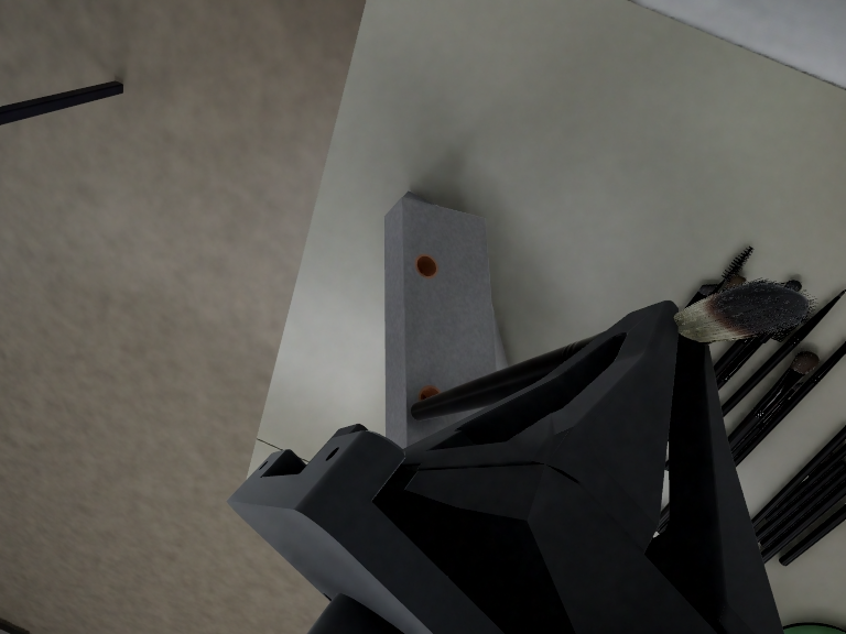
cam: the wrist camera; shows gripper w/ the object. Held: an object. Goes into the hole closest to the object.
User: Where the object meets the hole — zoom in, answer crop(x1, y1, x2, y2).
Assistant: crop(360, 350, 480, 470)
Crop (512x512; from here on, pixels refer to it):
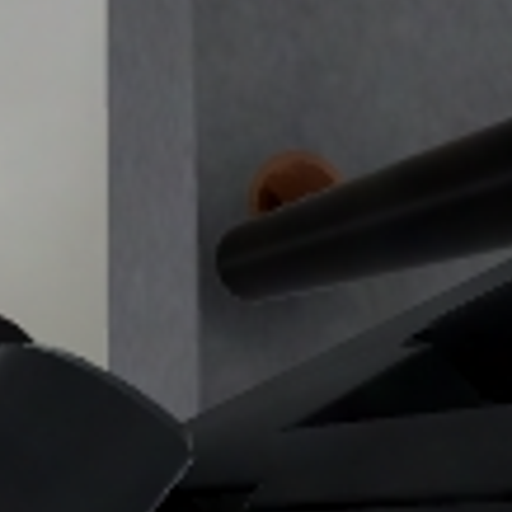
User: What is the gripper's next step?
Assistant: Move the object 3.6 mm toward the top of the picture and 10.1 mm away from the viewer. Then slide it straight in.
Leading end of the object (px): (247, 263)
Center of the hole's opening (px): (302, 210)
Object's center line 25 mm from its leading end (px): (353, 231)
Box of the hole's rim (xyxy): [257, 161, 345, 260]
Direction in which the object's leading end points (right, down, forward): [-0.45, 0.28, 0.84]
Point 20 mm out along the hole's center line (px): (389, 178)
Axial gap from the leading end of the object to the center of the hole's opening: 1.5 mm
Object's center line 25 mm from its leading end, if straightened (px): (357, 226)
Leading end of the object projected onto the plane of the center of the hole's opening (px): (241, 265)
